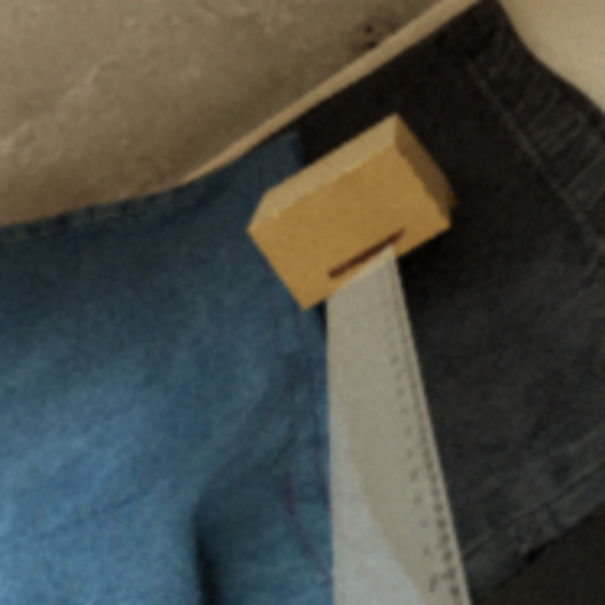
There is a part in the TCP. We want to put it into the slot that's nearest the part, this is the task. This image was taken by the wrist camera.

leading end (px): (360, 273)

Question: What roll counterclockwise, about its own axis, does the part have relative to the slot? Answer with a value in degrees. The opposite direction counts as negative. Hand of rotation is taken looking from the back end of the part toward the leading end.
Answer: 10

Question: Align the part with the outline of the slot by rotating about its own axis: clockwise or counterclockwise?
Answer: clockwise
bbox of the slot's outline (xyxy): [328, 227, 404, 277]

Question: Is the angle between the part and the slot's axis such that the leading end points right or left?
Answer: left

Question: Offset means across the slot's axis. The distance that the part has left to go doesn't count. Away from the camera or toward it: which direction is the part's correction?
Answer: Toward the camera.

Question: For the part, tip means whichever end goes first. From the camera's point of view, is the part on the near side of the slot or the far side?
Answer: The far side.
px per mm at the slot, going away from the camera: 2.4
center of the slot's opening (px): (367, 254)
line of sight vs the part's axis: 23°

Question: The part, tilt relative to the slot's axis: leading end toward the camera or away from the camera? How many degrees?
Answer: 1° away

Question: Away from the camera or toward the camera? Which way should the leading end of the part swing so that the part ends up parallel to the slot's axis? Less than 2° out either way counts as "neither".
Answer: neither
